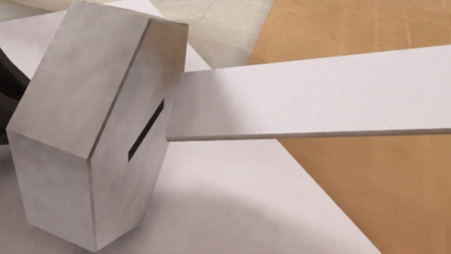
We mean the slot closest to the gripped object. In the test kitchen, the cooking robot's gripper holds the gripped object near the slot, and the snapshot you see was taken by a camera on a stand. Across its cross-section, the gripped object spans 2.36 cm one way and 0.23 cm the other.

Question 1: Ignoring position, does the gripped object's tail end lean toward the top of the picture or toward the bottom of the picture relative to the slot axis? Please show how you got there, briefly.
Leading end at (174, 105)
50 mm back along its center line: (366, 92)
If it were straight, that would be at (356, 162)
The difference has a component of 65.3 px toward the top of the picture
At about 4.03 px/mm, that's 65.3 / 4.03 = 16.2 mm
Its tail end leans asin(16.2 / 50) = 19° that way, so its leading end points toward the bottom of the picture
Final answer: up
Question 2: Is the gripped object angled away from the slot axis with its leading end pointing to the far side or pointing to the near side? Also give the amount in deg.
12 deg to the far side
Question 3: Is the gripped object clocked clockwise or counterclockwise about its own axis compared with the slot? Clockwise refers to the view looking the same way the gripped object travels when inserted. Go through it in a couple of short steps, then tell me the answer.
Across its leading end, its midline runs from (166, 139) to (182, 75)
Matched to the slot, that would run from (162, 131) to (185, 82)
So it's rolled about 15° counterclockwise
Final answer: counterclockwise
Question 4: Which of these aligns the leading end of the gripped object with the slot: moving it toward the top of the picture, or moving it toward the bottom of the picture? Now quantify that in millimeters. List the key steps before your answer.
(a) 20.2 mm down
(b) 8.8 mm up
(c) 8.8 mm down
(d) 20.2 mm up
Leading end at (174, 105), slot at (147, 128)
Gap along the axis ≈ 6.1 mm
Pushed straight in, it lands at (155, 99)
Its miss has a component of 29.9 px toward the top of the picture
Scale that way ≈ 3.4 px/mm
Offset = 29.9 / 3.4 = 8.8 mm
Final answer: c
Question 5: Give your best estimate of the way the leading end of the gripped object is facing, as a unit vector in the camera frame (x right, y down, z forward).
[-0.89, 0.09, 0.45]
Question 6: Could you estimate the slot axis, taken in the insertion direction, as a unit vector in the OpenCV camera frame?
[-0.91, -0.27, 0.30]
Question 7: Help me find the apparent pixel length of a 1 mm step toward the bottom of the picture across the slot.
3.4
